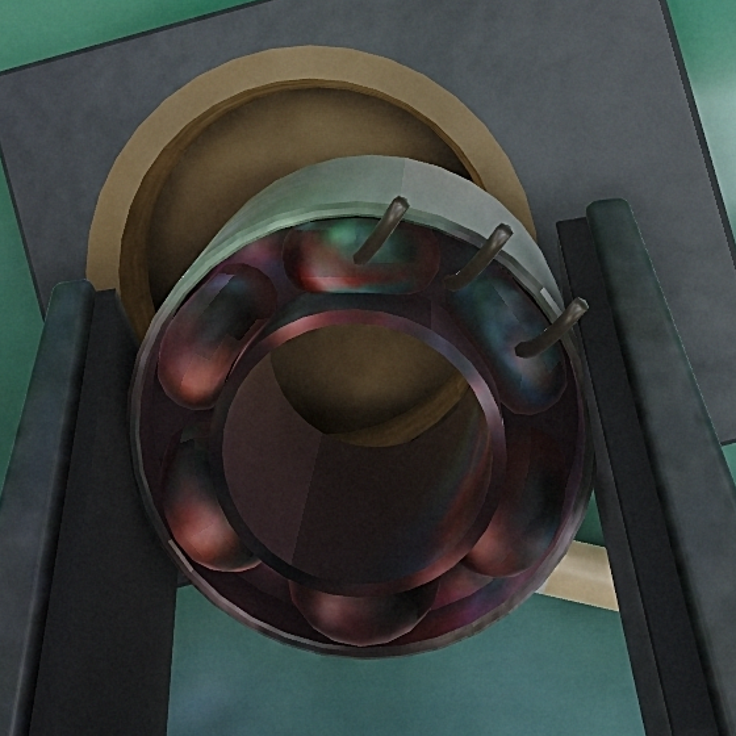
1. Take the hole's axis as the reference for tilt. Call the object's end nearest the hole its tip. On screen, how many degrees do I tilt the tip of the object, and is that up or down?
8°, down
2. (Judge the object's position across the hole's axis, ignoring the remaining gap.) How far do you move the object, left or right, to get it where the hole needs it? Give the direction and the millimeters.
8.1 mm left
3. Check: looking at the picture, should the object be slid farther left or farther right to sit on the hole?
Farther left
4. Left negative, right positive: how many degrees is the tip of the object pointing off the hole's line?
2°
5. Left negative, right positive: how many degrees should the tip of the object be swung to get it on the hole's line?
-2°
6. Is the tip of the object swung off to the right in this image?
Yes.
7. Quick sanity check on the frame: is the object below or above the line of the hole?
Below
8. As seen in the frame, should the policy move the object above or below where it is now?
Above
